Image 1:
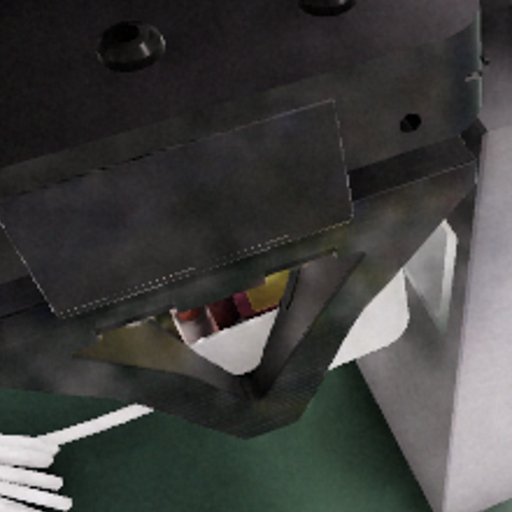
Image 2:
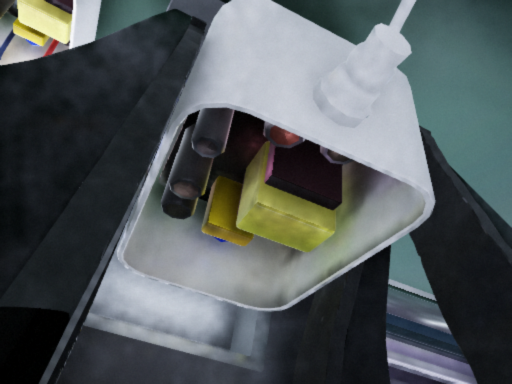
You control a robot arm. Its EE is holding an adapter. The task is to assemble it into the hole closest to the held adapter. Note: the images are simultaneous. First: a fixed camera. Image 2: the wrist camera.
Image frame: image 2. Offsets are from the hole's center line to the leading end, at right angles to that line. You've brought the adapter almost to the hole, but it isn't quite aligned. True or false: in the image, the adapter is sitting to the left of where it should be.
False
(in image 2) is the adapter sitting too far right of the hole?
yes
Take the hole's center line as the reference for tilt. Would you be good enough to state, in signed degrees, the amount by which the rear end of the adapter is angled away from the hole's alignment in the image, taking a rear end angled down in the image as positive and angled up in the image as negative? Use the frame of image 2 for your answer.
-7°
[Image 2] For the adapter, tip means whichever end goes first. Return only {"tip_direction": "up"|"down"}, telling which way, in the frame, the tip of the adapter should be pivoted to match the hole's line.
{"tip_direction": "up"}
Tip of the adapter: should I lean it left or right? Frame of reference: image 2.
Right.
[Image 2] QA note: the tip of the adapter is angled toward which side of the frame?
Left
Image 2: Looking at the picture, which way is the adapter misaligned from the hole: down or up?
Up
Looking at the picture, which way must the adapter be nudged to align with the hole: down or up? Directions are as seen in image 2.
Down
